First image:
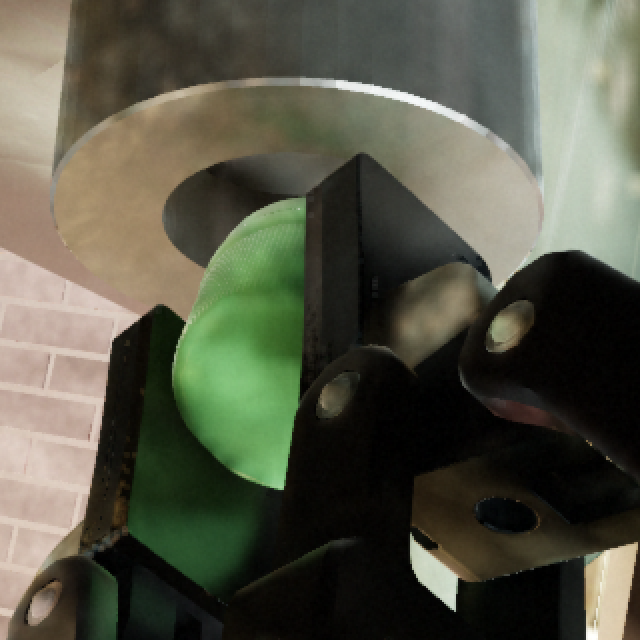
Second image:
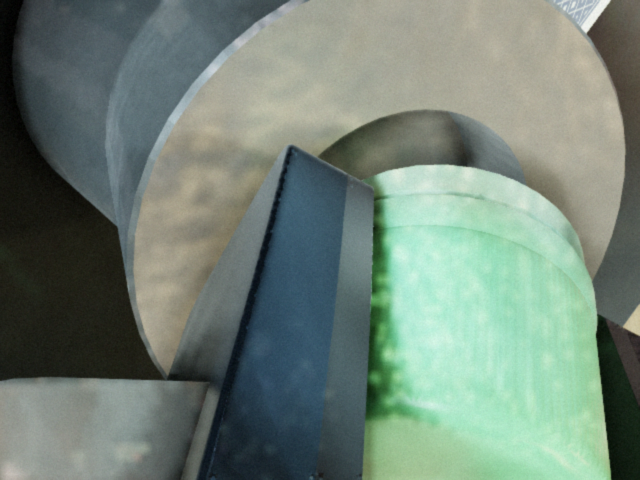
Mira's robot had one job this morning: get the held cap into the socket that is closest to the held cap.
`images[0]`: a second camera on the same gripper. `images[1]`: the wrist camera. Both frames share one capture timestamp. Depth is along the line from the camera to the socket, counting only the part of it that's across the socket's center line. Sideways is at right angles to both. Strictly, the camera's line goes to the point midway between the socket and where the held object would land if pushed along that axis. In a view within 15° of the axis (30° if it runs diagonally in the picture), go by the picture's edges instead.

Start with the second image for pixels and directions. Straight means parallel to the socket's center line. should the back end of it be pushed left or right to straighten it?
right
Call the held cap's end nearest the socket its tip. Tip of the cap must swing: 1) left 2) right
1
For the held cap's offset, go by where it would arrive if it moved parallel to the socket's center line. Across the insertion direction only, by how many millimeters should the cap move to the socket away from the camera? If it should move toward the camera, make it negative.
+2.8 mm
